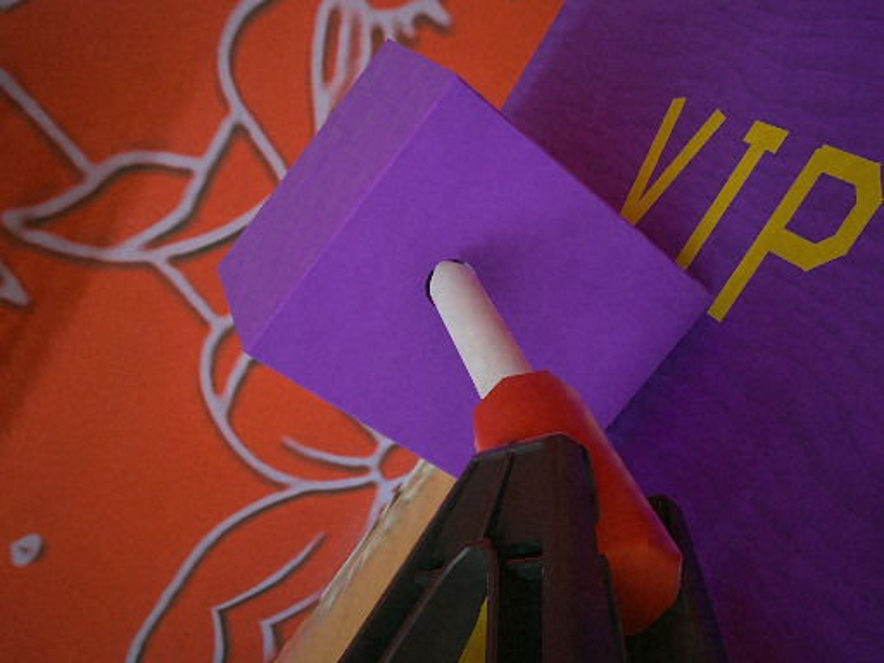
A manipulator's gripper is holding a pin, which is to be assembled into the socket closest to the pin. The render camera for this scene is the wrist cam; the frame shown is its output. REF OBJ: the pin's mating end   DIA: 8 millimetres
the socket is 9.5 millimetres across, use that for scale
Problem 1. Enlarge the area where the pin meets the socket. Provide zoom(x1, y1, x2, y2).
zoom(360, 160, 580, 380)
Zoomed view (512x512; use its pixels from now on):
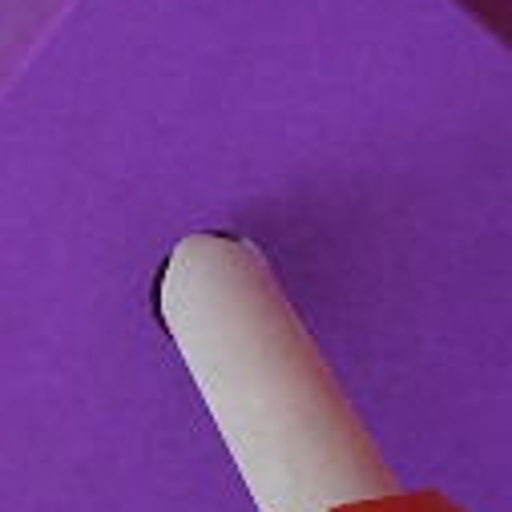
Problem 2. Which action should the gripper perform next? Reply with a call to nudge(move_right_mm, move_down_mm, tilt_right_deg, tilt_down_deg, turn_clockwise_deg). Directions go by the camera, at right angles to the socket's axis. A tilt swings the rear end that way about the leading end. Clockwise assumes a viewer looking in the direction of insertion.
nudge(2.8, 4.9, 4, -6, 0)
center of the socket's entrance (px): (210, 290)
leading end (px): (196, 255)
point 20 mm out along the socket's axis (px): (302, 393)
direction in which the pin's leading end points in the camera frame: [-0.23, -0.49, 0.84]
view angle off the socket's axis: 28 degrees
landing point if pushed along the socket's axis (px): (175, 232)
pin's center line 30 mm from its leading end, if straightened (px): (346, 419)
